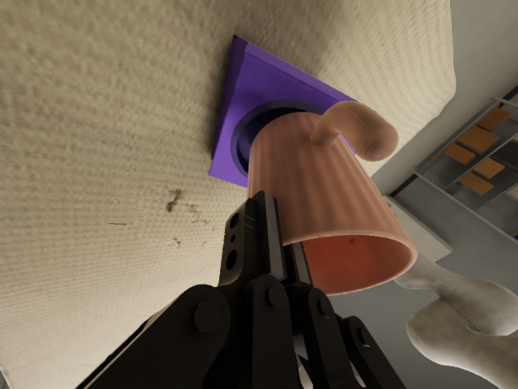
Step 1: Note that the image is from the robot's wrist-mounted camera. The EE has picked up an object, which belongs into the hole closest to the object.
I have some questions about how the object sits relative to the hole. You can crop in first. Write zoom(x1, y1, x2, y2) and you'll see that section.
zoom(190, 60, 450, 320)
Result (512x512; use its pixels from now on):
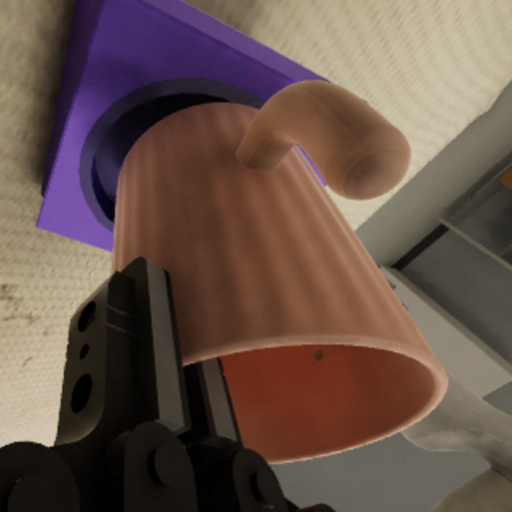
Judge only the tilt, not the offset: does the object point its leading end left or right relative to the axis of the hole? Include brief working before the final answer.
Leading end at [205, 188]
50 mm back along its center line: [227, 278]
If it were straight, that would be at [214, 280]
The difference has a component of 13.0 px right
At about 3.06 px/mm, that's 13.0 / 3.06 = 4.2 mm
Its tail end leans asin(4.2 / 50) = 5° that way, so its leading end points left
Final answer: left
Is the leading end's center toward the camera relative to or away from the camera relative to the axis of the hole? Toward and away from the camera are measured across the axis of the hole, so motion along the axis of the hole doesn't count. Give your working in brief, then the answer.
Leading end at [205, 188], hole at [181, 184]
Gap along the axis ≈ 5.7 mm
Pushed straight in, it lands at [204, 179]
Its miss has a component of 2.7 px toward the camera
Scale that way ≈ 1.87 px/mm
Offset = 2.7 / 1.87 = 1.4 mm
Final answer: toward
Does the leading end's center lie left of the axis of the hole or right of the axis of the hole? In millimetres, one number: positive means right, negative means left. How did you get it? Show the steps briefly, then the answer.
Leading end at [205, 188], hole at [181, 184]
Gap along the axis ≈ 5.7 mm
Pushed straight in, it lands at [204, 179]
Its miss has a component of 23.6 px right
Scale that way ≈ 2.32 px/mm
Offset = 23.6 / 2.32 = 10.2 mm
Final answer: 10.2
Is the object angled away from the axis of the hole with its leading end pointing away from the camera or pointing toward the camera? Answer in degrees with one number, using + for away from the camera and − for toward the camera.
1
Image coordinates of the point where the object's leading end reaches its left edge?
[119, 200]
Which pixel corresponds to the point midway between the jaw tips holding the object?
[144, 314]
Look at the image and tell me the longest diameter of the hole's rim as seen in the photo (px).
186 px
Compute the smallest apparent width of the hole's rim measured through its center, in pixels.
152 px
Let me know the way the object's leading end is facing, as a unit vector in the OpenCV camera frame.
[-0.02, -0.74, 0.68]
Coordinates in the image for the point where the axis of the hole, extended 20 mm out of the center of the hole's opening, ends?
[182, 215]
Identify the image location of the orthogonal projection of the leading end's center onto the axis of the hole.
[181, 193]
